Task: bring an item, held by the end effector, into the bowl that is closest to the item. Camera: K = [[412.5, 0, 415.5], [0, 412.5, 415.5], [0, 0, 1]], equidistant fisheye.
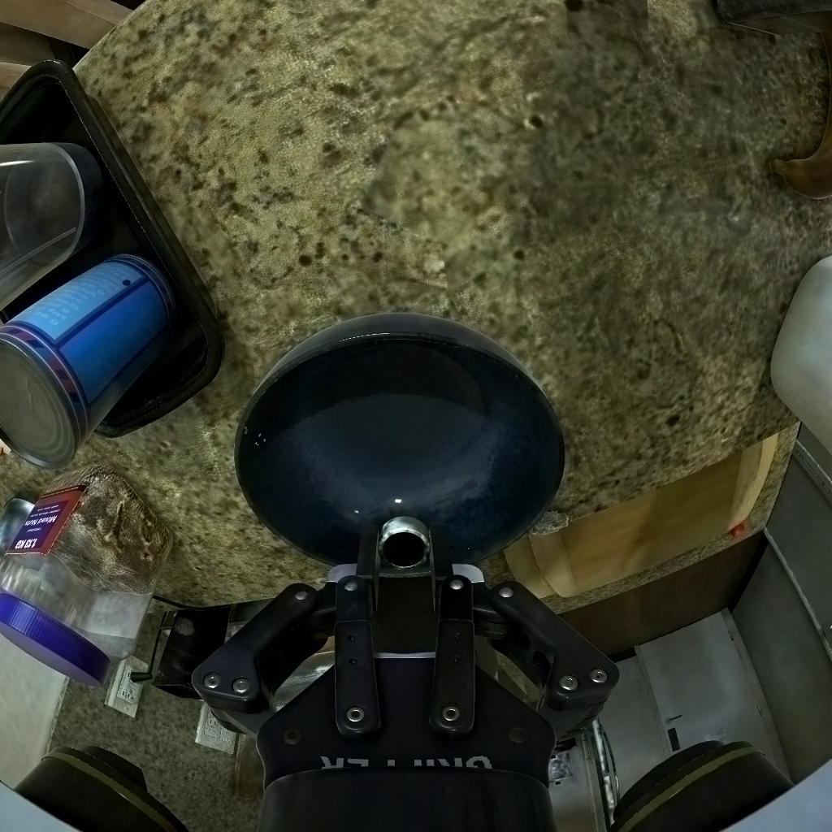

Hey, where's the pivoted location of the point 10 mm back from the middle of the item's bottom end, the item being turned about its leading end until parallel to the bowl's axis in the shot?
(404, 554)

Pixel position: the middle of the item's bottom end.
(404, 537)

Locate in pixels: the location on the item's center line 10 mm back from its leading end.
(404, 549)

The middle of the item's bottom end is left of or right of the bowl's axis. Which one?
right

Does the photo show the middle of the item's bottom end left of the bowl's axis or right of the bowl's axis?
right

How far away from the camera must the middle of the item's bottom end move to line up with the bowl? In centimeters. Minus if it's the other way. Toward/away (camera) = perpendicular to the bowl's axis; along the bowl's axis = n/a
-0.07

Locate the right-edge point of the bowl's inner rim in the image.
(556, 486)

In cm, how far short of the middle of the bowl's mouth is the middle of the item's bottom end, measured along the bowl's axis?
3.05 cm

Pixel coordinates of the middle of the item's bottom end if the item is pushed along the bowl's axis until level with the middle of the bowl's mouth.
(403, 490)

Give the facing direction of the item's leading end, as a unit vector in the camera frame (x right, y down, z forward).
[-0.02, -0.28, 0.96]

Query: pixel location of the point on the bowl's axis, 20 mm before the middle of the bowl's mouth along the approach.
(399, 519)

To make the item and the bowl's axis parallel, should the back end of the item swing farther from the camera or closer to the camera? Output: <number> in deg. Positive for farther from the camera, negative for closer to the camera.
+19.8

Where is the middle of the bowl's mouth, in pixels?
(399, 490)
